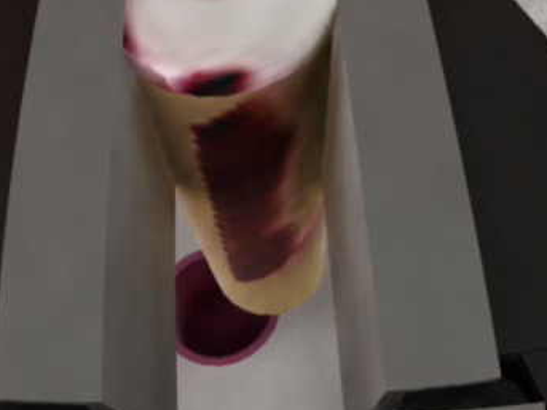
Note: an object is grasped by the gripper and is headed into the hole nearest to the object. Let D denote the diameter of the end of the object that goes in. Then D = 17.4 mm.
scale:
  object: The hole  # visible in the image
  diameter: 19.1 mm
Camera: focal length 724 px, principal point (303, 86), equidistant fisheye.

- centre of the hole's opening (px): (217, 304)
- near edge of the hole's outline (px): (232, 355)
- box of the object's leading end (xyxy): [214, 211, 323, 315]
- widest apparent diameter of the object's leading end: 110 px
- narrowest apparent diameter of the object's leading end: 104 px
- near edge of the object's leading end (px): (285, 313)
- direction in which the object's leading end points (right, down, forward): [0.01, 0.51, 0.86]
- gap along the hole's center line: 1.60 cm
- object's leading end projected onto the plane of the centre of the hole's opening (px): (274, 295)
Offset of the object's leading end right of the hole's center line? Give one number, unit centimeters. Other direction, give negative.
1.02
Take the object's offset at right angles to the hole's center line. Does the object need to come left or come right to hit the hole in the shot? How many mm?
Left, 10.2 mm
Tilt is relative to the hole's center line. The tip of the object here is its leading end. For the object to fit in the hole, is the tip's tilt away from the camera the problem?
Yes
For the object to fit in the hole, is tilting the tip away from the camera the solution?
No
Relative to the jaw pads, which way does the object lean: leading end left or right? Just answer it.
right
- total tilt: 5°
